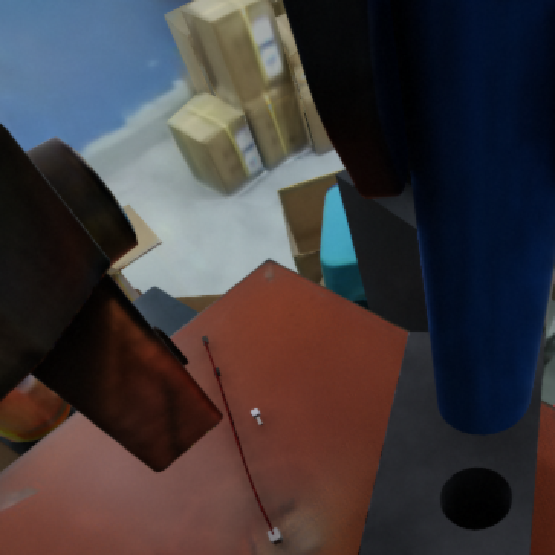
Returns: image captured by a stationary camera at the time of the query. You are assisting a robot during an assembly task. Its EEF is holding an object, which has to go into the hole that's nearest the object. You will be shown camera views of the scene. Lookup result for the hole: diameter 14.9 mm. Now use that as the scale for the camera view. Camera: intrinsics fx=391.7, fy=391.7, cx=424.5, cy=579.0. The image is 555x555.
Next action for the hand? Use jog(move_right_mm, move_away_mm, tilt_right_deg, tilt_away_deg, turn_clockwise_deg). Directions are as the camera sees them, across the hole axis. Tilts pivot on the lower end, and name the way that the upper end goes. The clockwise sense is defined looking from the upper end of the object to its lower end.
jog(-0.9, -2.8, 0, 0, 0)
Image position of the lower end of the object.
(483,401)
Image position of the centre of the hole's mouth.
(475,497)
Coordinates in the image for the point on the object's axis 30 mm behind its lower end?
(490,128)
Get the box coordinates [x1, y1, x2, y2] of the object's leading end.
[438, 367, 529, 438]
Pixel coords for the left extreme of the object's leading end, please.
(437,403)
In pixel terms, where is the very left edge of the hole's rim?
(439,497)
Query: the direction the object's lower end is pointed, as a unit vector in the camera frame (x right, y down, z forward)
[0.12, 0.34, 0.93]
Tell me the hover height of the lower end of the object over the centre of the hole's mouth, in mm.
23.3 mm
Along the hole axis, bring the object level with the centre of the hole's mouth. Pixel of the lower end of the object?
(480,486)
